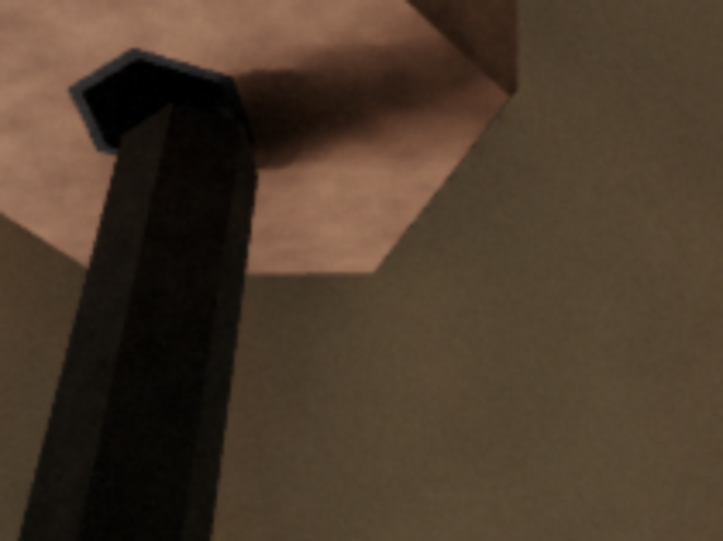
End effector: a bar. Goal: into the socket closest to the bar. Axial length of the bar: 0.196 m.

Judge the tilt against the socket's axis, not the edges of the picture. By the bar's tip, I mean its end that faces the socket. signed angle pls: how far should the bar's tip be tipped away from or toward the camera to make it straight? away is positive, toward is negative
-10°
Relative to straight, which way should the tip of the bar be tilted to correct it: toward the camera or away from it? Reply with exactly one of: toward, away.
toward
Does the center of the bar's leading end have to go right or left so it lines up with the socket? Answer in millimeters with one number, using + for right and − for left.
-2.6
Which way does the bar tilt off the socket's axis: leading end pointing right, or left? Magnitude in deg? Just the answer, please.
0 deg
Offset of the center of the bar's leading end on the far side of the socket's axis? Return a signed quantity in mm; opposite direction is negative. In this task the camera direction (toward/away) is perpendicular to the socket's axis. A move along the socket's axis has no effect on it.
+1.4
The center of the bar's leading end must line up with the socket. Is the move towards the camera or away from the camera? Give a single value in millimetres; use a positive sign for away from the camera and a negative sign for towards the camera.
-1.4
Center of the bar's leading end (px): (190, 156)
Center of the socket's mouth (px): (161, 115)
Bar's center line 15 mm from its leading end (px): (159, 316)
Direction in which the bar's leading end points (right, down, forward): [0.17, -0.68, 0.72]
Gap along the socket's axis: 1.9 mm
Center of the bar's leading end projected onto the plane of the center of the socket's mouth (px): (194, 134)
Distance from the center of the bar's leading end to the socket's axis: 2.9 mm
